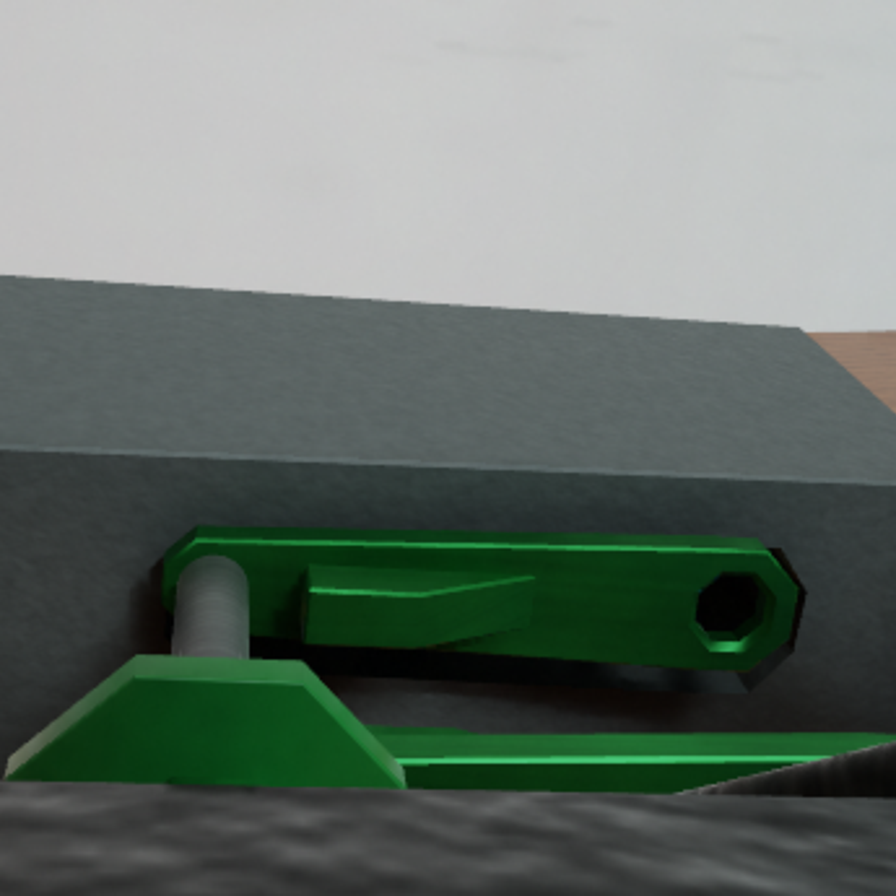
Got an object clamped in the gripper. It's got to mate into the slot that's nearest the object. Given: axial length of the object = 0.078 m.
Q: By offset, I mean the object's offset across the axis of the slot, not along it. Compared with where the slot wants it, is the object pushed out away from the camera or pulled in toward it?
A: Pulled in
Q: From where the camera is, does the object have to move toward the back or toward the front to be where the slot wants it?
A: back
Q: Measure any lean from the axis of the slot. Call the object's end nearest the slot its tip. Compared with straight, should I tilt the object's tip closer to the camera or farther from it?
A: Closer to the camera.
